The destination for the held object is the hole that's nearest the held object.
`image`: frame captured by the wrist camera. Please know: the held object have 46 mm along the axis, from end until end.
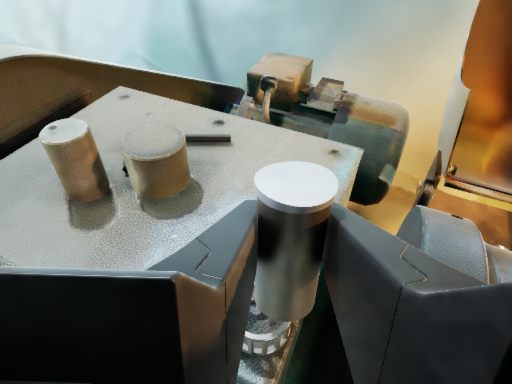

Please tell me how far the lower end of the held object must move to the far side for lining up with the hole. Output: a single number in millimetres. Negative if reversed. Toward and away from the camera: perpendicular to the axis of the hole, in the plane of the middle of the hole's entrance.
3.9
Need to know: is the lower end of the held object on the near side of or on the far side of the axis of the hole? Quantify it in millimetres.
Near side, 3.9 mm
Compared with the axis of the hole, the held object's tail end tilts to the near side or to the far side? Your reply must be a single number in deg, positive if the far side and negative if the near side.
9
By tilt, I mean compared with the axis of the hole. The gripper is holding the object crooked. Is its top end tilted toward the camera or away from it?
away
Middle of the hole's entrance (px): (259, 307)
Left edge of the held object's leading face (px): (254, 294)
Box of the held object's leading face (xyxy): [254, 274, 314, 323]
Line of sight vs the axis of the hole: 28°
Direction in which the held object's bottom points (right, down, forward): [-0.02, 0.83, 0.56]
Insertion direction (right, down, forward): [-0.02, 0.73, 0.69]
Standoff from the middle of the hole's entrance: 15.9 mm
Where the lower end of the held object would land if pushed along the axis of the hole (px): (281, 320)
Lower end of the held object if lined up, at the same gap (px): (260, 284)
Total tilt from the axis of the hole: 9°
